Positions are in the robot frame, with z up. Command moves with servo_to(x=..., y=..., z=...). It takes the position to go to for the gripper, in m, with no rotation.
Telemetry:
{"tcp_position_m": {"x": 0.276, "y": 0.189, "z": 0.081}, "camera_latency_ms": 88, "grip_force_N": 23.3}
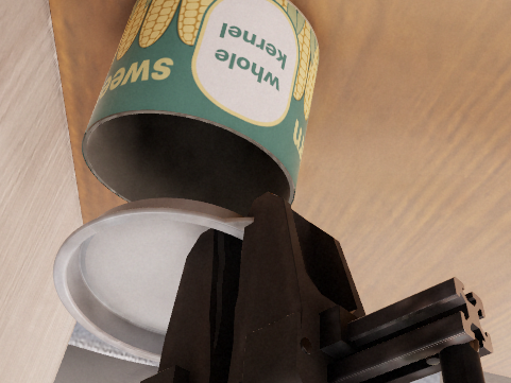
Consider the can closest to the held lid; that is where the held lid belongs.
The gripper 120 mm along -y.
servo_to(x=0.276, y=0.069, z=0.081)
